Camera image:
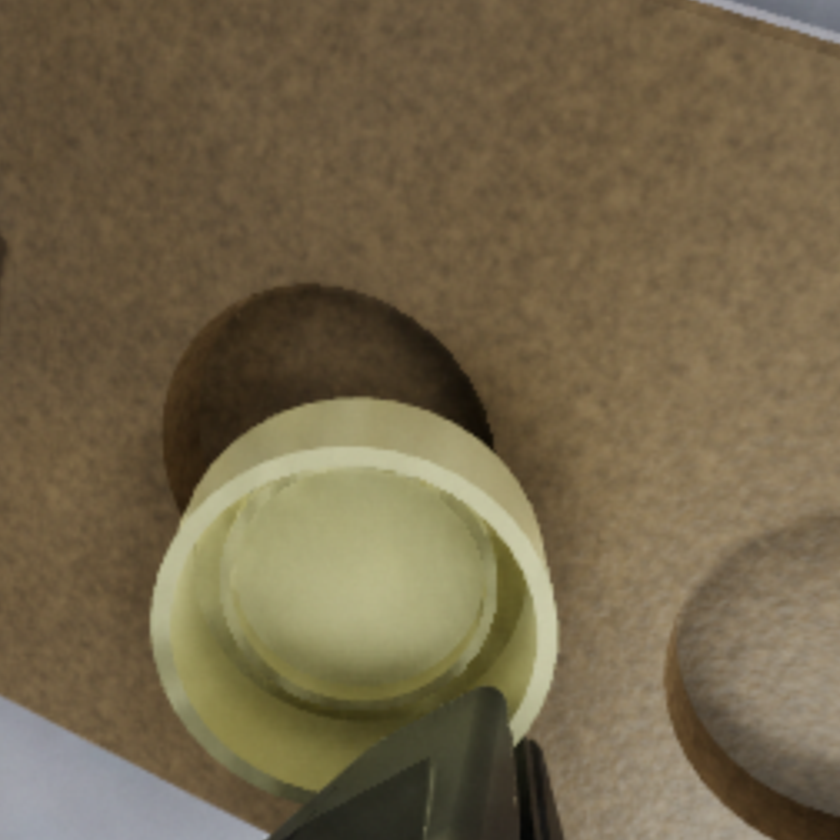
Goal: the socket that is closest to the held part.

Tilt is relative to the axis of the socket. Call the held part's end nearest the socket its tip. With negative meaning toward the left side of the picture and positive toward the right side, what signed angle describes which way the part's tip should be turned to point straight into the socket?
+17°
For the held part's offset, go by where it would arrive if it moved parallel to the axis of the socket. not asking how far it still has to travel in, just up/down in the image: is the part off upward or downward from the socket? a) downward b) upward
a
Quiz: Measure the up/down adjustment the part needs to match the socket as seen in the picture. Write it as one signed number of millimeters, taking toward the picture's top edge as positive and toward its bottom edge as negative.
+5.6 mm
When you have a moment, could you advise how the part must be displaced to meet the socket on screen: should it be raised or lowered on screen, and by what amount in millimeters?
Raised, 5.6 mm
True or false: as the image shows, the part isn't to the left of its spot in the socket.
True
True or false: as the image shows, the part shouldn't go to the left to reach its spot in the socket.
False
